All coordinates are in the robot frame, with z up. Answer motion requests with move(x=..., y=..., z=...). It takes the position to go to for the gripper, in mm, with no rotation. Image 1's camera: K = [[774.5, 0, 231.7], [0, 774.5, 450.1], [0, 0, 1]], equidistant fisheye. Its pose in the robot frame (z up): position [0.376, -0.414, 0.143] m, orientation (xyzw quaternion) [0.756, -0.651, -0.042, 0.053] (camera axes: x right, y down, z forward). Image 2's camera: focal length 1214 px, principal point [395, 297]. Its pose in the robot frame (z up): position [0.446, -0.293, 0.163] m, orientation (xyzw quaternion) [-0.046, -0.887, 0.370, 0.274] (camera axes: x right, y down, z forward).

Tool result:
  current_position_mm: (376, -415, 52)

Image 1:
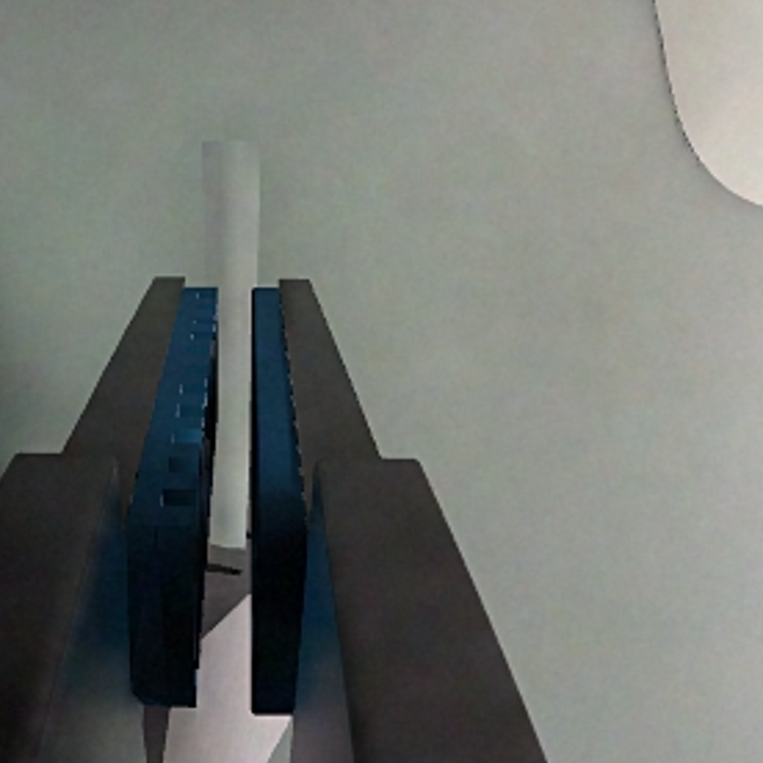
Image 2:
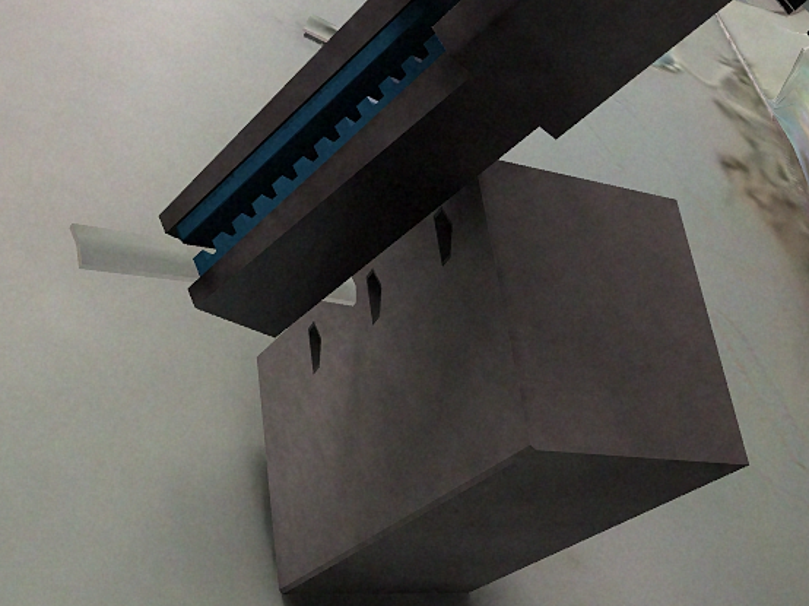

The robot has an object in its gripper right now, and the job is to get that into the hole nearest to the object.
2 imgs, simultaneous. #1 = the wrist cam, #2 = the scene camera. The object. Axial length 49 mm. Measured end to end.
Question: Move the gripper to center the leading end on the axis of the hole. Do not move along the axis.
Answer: move(x=376, y=-413, z=54)
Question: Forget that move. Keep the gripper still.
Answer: move(x=376, y=-415, z=52)
